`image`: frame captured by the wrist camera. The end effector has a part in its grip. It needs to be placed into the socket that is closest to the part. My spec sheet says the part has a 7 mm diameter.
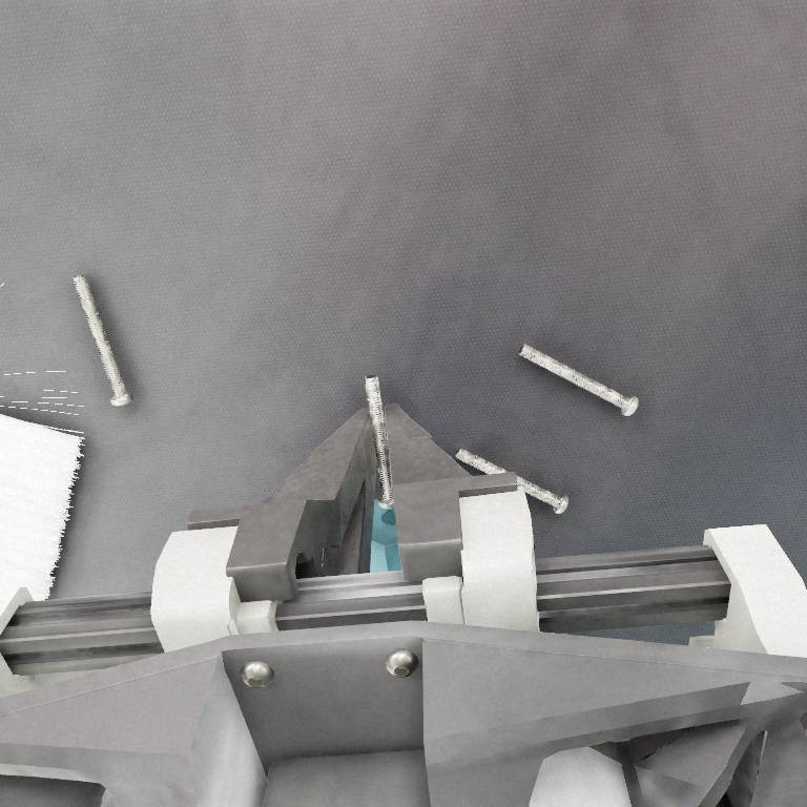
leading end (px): (390, 505)
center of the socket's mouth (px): (396, 516)
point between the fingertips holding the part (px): (380, 434)
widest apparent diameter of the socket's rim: 33 px
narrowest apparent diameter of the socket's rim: 16 px
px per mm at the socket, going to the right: 3.2
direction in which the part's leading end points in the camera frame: [0.12, 0.90, 0.41]
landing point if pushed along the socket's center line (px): (392, 519)
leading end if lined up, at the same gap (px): (394, 502)
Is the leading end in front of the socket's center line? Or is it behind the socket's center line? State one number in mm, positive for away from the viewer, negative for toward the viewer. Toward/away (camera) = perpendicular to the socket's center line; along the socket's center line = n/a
-1.5
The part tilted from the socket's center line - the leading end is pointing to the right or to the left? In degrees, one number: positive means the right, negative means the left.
0
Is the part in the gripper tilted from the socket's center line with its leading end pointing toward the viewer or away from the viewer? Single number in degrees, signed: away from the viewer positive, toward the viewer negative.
3
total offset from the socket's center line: 2.1 mm
